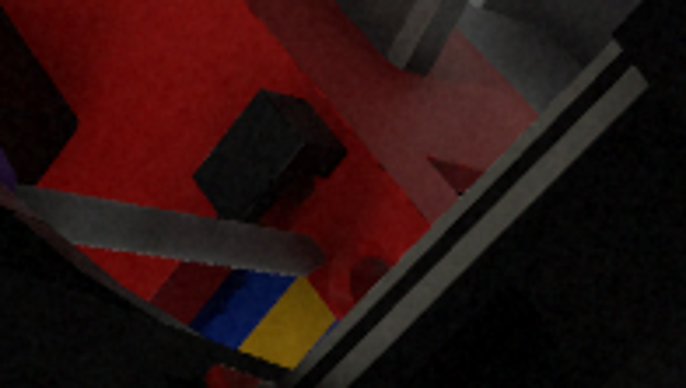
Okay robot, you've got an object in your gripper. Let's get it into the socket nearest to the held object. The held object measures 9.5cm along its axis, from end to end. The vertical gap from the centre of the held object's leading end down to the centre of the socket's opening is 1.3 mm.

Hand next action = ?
Move the object 2.3 mm down in the image and 6.6 mm closer to the camera. Then guide it straight in.
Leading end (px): (320, 258)
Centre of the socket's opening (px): (361, 280)
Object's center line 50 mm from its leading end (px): (80, 220)
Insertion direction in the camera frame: [0.72, 0.20, 0.66]
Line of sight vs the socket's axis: 36.4 deg
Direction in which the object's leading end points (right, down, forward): [0.71, 0.21, 0.68]
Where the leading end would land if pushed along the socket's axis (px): (326, 259)
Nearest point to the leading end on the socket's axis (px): (356, 280)
